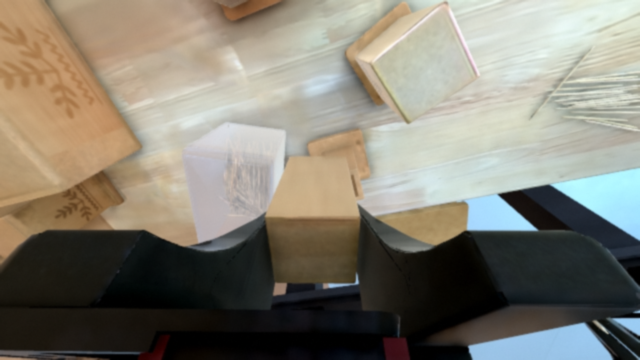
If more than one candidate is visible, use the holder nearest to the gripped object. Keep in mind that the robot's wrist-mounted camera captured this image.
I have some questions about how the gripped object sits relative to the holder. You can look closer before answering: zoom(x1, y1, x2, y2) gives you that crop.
zoom(220, 110, 430, 320)
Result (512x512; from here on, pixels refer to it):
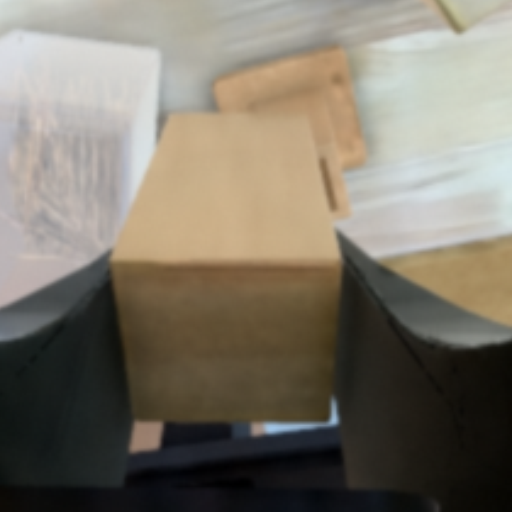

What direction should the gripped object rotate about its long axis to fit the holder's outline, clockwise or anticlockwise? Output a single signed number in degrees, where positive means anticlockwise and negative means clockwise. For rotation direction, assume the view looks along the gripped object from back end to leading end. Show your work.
Across its leading end, its midline runs from [173, 175] to [305, 174]
Matched to the holder, that would run from [177, 190] to [303, 159]
So it's rolled about 15° clockwise
=> 15

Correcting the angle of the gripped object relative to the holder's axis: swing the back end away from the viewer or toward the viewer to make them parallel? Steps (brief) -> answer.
If it were straight, the gripped object would be seen about 31° from end-on
It's seen about 26° from end-on
Its back end leans 31 - 26 = 5° toward the viewer, so its leading end points away from the viewer
=> away

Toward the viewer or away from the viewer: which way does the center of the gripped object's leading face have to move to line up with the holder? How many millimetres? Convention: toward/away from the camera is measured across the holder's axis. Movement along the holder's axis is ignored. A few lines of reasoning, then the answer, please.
Leading end at [239, 175], holder at [299, 192]
Gap along the axis ≈ 7.7 mm
Pushed straight on, it lands at [240, 163]
Its miss has a component of 30.6 px toward the viewer
Scale that way ≈ 2.53 px/mm
Offset = 30.6 / 2.53 = 12.1 mm
=> away, 12.1 mm
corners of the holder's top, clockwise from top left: [242, 164], [336, 142], [353, 218], [266, 236]
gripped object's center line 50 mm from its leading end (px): [234, 266]
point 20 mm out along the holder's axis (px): [303, 226]
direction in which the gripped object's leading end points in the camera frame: [0.02, -0.43, 0.90]
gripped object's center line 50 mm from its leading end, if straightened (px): [232, 280]
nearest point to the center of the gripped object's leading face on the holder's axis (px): [300, 204]
